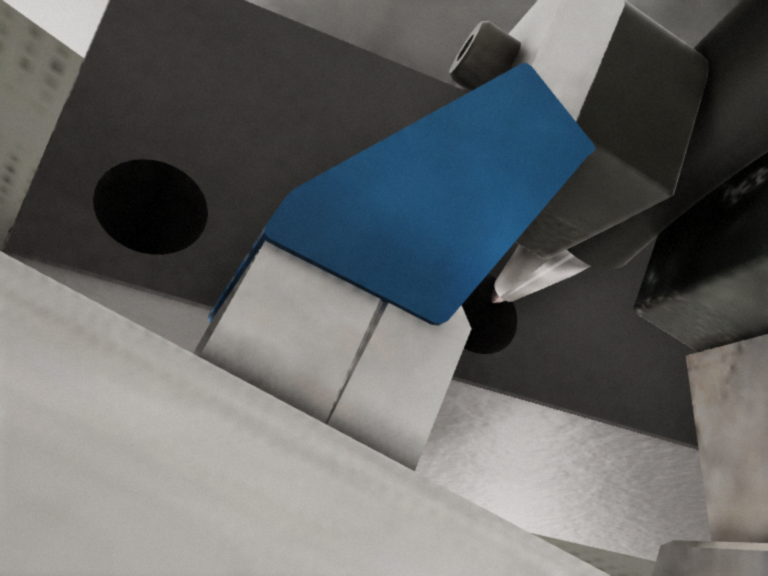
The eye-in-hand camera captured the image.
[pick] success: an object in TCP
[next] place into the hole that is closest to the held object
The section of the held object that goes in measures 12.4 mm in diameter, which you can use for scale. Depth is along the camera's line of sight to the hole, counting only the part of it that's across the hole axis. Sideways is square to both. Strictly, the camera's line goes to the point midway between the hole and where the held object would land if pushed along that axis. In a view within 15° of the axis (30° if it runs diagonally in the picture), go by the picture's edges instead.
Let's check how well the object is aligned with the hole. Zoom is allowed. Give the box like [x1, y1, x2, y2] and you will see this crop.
[370, 250, 560, 440]
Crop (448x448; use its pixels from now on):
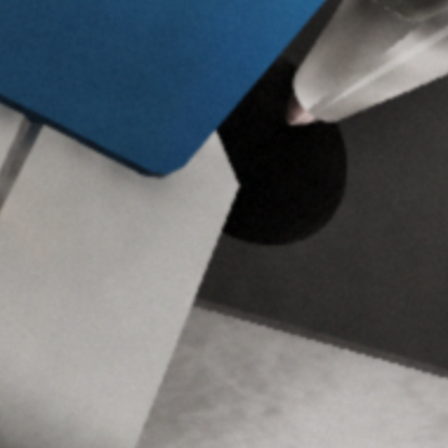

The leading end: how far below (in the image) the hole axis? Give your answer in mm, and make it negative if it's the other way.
0.7

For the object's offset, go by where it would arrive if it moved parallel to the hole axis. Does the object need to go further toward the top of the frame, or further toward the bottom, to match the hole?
Further toward the top

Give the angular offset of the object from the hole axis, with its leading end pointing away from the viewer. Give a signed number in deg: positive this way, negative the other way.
-3

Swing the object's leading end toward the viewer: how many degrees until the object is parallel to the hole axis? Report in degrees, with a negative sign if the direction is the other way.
-3

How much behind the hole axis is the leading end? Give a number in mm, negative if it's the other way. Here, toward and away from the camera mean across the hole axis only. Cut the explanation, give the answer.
-2.9

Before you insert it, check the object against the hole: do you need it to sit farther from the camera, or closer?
Farther

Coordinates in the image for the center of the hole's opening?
(247, 138)

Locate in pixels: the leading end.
(290, 119)

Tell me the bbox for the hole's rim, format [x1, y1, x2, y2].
[144, 36, 347, 245]

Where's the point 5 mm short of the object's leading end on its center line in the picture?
(342, 75)

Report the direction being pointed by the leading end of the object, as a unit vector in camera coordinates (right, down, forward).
[-0.44, 0.47, 0.77]

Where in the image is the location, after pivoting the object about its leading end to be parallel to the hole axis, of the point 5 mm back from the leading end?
(339, 77)

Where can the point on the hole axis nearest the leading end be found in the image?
(311, 83)

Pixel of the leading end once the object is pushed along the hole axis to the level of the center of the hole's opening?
(226, 173)
